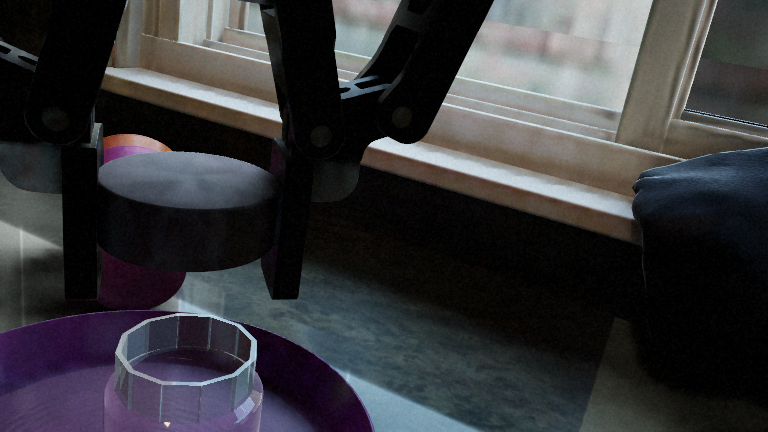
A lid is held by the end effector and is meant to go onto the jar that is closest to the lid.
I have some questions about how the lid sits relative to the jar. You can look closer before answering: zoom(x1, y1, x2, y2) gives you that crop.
zoom(0, 82, 350, 432)
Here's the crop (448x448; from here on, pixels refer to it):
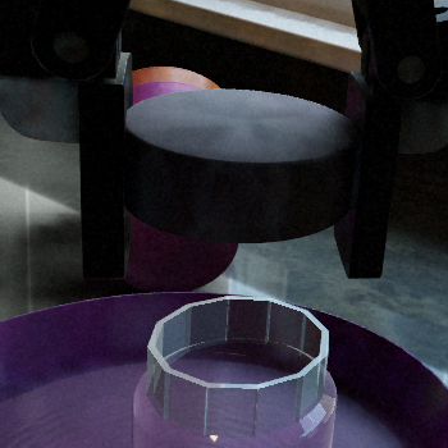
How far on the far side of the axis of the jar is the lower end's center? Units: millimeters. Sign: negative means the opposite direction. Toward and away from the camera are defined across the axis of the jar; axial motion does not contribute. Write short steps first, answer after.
Lower end at [240, 194], jar at [242, 338]
Gap along the axis ≈ 33.9 mm
Pushed straight on, it lands at [231, 345]
Its miss has a component of 6.7 px to the near side
Scale that way ≈ 2.56 px/mm
Offset = 6.7 / 2.56 = 2.6 mm
So: -2.6
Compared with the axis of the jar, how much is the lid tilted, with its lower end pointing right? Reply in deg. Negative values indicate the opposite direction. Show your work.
Lower end at [240, 194]
10 mm back along its center line: [242, 146]
If it were straight, that would be at [243, 146]
The difference has a component of 0.6 px left
At about 5.46 px/mm, that's 0.6 / 5.46 = 0.1 mm
Its top leans asin(0.1 / 10) = 1° that way, so its lower end points right
So: 1
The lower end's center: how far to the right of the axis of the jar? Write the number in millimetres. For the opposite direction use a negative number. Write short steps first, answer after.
Lower end at [240, 194], jar at [242, 338]
Gap along the axis ≈ 33.9 mm
Pushed straight on, it lands at [231, 345]
Its miss has a component of 10.7 px left
Scale that way ≈ 4.97 px/mm
Offset = 10.7 / 4.97 = 2.2 mm
So: -2.2
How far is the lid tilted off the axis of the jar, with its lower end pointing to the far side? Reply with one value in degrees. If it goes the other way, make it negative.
1
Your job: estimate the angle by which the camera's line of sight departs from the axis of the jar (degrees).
58 degrees
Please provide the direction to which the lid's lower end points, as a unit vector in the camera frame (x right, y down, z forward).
[-0.15, 0.92, 0.35]
